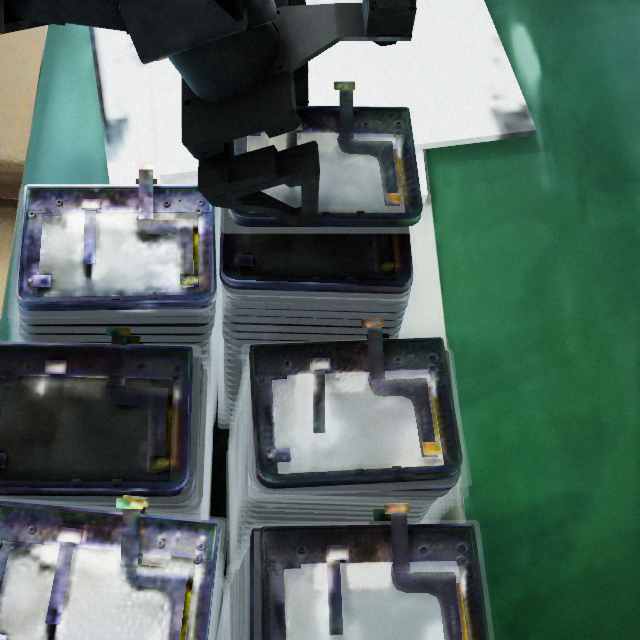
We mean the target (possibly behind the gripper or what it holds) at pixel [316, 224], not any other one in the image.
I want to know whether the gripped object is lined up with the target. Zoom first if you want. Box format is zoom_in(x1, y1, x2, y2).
zoom_in(120, 0, 500, 380)
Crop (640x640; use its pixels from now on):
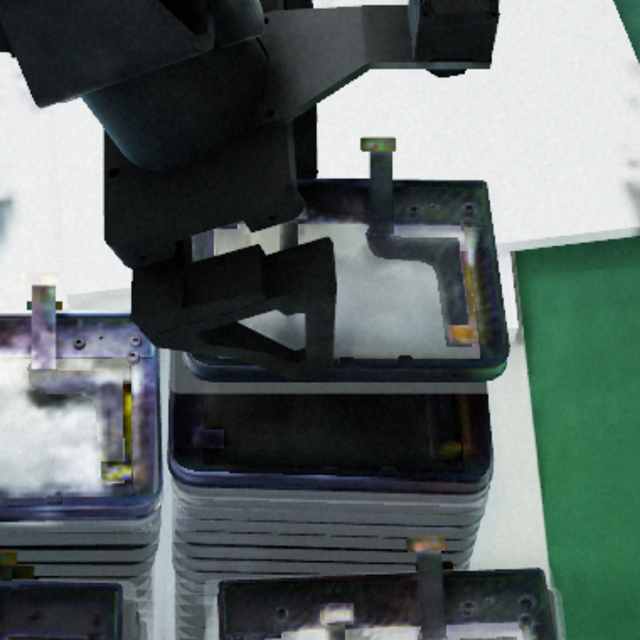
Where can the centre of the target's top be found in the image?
(330,378)
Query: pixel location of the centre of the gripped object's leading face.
(340,284)
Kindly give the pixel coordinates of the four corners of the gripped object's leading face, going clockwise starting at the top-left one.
(166,180), (494,184), (524,393), (170,393)
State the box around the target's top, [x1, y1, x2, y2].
[166, 277, 497, 485]
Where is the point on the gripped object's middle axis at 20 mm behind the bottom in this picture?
(345,250)
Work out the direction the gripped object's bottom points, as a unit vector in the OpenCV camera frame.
[-0.09, 0.49, 0.87]
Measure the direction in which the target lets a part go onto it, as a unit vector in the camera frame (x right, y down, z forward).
[-0.11, 0.51, 0.85]
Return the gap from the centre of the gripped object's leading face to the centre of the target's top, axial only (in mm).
15 mm
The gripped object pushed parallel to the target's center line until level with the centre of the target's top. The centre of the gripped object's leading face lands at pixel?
(336,309)
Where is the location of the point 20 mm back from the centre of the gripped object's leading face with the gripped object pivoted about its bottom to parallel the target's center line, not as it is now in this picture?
(346,249)
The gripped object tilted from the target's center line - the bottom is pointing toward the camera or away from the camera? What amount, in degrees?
away, 1 deg
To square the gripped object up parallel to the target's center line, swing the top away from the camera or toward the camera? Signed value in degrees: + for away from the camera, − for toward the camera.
1
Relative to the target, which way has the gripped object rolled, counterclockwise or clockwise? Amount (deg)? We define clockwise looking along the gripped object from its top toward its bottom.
counterclockwise, 2 deg
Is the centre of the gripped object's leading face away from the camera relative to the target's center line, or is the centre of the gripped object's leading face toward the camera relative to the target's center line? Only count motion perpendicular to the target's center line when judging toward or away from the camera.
away
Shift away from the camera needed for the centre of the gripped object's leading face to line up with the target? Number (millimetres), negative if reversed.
-34
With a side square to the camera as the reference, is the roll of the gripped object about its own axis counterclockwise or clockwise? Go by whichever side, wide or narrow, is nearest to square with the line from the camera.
counterclockwise
